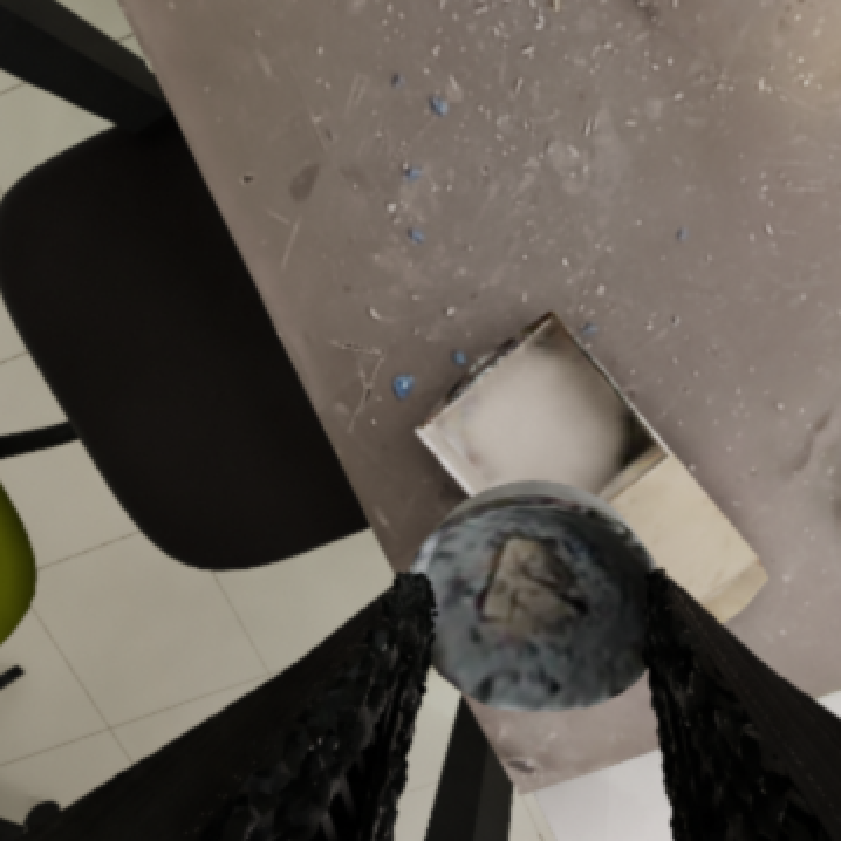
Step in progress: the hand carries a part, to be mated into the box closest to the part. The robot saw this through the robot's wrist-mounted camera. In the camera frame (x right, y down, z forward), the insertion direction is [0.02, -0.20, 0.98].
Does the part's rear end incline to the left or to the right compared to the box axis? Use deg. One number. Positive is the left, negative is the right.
-1
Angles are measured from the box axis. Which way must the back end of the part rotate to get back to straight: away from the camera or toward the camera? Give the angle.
Toward the camera, 4°
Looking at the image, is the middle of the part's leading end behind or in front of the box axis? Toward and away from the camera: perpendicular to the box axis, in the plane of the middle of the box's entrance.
Behind
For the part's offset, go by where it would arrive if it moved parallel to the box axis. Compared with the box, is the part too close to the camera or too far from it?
Too far
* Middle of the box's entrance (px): (543, 444)
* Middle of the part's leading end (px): (536, 578)
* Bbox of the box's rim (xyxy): [417, 314, 669, 561]
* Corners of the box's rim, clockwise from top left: (417, 431), (553, 314), (669, 457), (535, 561)
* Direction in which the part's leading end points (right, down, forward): [0.01, -0.27, 0.96]
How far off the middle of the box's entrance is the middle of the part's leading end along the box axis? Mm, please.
Hard to tell from nearly end-on: roughly 22 to 36 mm. A look from the side would help.
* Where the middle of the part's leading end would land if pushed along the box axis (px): (540, 521)
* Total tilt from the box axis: 4 degrees
